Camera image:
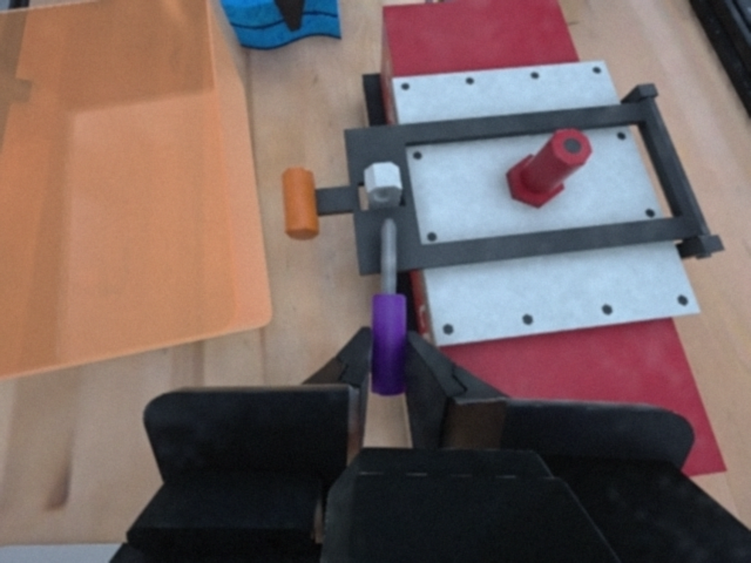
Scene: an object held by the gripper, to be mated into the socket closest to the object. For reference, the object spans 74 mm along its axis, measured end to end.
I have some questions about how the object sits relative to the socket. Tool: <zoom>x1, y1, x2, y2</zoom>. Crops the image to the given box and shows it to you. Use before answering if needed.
<zoom>310, 160, 440, 290</zoom>
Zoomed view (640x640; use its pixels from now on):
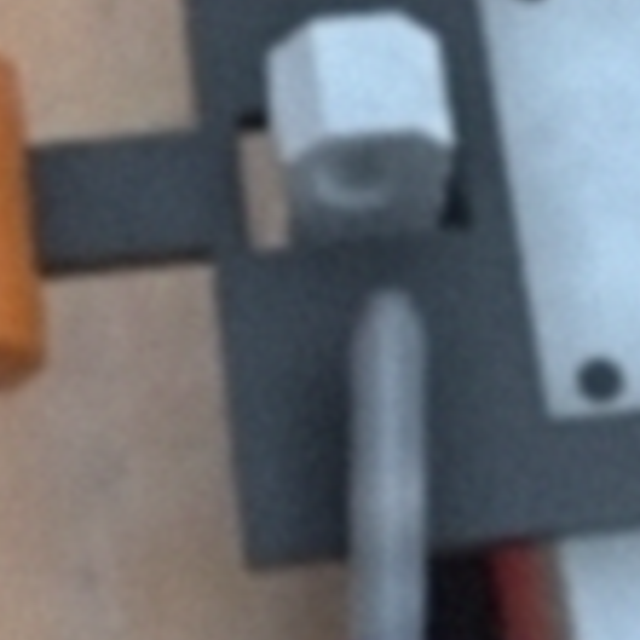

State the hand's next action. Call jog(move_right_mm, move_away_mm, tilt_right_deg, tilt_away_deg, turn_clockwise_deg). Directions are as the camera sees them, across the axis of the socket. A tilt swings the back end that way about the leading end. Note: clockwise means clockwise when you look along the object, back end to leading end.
jog(-0.6, 3.4, 8, -3, 0)
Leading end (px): (389, 294)
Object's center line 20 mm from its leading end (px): (387, 508)
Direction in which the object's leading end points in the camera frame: [0.01, -0.99, 0.13]
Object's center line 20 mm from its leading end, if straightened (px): (418, 503)
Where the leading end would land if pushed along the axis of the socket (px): (370, 160)
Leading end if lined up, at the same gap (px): (384, 310)
